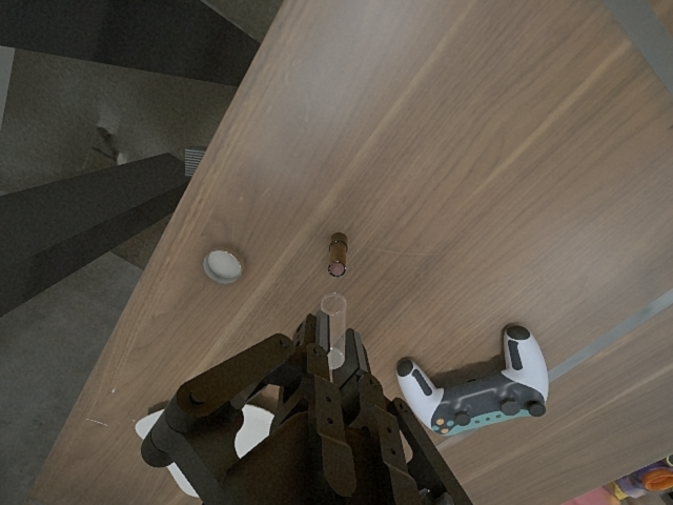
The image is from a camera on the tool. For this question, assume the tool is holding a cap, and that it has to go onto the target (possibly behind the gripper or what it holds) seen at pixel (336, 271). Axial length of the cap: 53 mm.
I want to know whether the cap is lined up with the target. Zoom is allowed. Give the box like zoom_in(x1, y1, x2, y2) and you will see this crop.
zoom_in(290, 240, 400, 350)
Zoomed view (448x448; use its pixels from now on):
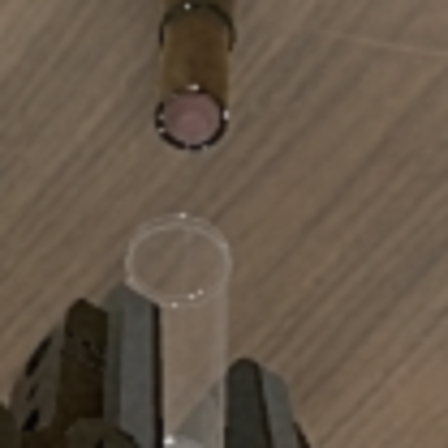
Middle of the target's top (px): (190,127)
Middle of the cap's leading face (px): (179,256)
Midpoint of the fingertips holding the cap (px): (164,398)
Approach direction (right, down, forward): [0.03, -0.44, 0.90]
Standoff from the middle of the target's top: 33.8 mm
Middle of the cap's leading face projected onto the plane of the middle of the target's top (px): (186,157)
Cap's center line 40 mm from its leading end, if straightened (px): (168,417)
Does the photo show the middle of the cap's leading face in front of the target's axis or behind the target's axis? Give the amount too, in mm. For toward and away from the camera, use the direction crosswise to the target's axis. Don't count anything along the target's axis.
Behind, 7.0 mm
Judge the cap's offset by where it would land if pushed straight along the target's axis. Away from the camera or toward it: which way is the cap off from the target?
away
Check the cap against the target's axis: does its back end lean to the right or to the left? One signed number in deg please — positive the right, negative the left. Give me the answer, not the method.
0
